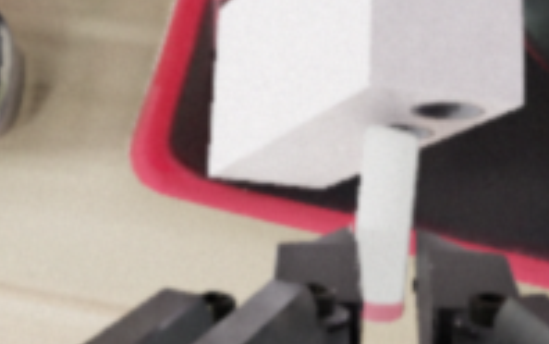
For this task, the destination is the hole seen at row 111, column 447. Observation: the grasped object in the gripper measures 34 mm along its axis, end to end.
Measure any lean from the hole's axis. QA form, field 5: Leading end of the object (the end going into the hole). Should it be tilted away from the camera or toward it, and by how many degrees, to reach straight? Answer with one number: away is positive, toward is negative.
15°

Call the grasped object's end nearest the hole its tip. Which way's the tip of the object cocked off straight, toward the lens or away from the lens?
Toward

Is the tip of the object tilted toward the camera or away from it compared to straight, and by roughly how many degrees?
Toward the camera, 15°

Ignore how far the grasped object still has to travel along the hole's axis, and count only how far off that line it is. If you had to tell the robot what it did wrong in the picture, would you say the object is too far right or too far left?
I'd say it's too far left.

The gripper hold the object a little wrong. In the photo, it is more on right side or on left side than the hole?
Left side

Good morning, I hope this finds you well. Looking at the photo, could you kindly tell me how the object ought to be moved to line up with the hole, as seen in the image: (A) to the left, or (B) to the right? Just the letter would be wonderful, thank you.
B

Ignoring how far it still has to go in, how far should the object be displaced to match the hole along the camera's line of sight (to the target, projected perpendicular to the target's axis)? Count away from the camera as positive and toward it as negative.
-6.3 mm

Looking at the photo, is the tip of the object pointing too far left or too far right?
It's pointing too far right.

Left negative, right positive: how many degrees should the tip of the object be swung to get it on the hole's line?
-5°
